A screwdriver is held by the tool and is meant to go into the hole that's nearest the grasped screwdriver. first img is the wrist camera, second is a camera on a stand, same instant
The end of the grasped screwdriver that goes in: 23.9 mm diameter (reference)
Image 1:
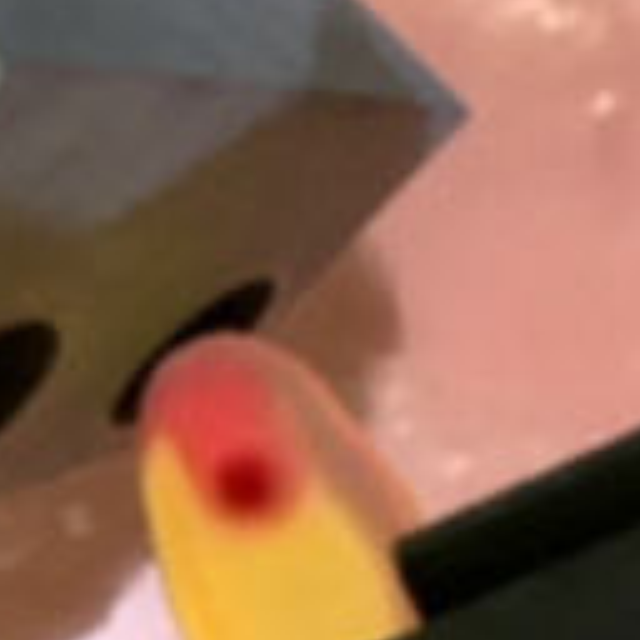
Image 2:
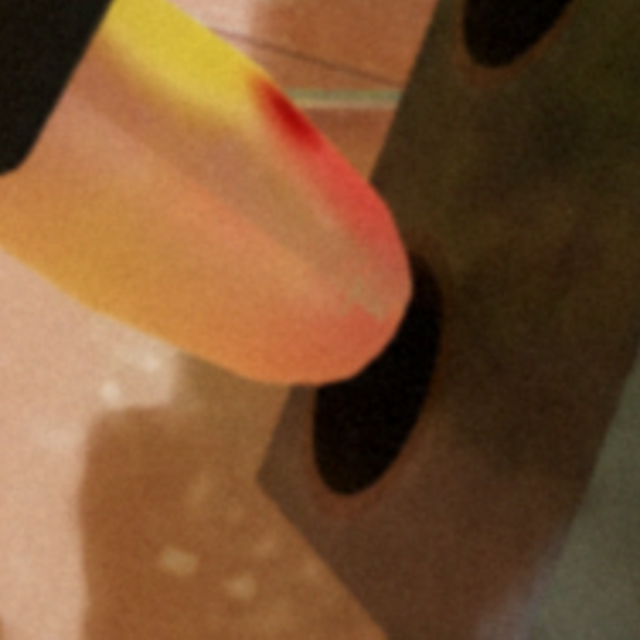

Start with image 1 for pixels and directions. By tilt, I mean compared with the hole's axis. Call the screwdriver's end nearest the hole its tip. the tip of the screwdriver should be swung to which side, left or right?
left

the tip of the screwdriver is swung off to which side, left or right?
right

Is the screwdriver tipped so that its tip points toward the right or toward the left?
Its tip points toward the right.

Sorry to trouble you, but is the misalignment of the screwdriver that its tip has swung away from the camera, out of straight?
Yes

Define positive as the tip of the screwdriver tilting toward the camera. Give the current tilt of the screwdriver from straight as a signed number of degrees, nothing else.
-9

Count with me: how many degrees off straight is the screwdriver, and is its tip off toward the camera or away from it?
9 degrees, away from the camera.

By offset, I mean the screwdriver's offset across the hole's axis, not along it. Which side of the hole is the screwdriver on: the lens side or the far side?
the lens side

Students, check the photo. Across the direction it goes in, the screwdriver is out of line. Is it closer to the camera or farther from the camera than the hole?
Closer

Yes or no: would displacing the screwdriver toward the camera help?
No
